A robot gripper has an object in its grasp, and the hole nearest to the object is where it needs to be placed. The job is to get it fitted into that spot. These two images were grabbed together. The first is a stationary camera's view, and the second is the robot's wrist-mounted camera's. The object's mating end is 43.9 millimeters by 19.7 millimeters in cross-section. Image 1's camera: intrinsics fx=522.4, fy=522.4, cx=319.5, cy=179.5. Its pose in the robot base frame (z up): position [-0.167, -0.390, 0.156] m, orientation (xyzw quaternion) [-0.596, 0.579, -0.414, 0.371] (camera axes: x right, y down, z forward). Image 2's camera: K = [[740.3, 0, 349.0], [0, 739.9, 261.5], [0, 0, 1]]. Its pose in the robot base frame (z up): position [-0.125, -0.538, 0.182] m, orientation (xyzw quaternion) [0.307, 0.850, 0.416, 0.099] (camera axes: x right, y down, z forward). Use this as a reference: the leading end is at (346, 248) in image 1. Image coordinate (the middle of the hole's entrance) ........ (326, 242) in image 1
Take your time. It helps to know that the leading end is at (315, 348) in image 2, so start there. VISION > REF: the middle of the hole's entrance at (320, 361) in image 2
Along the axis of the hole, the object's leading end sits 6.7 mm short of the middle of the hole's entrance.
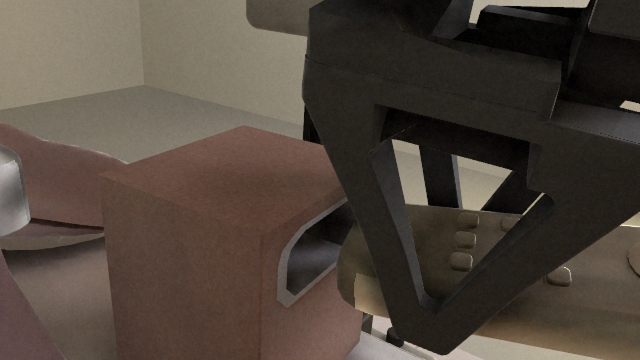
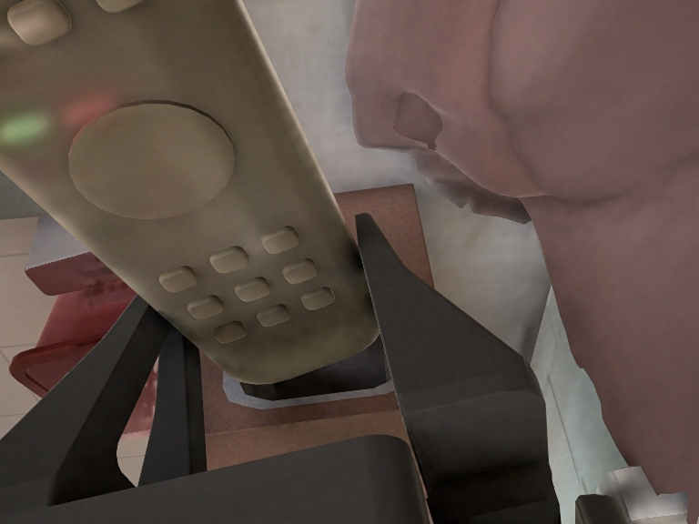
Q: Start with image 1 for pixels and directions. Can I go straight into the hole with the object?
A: Not yet. Tilt the object's tail end 11 degrees toward the bottom of the picture and 6 degrees to the near side, pivoting on its leading end. Twist it 8 degrees clockwise, as seen from its tail end. Then slide it straight in.
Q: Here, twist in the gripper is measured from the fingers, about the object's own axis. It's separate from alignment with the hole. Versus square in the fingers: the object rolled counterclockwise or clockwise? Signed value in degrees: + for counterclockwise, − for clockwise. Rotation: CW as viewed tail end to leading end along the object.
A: +5
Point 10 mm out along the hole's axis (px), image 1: (354, 252)
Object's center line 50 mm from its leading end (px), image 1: (514, 272)
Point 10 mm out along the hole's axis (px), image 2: (316, 341)
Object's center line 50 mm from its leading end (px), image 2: (242, 251)
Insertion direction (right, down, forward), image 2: [0.09, 0.63, 0.77]
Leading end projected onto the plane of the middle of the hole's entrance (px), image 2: (318, 362)
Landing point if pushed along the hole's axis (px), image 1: (327, 241)
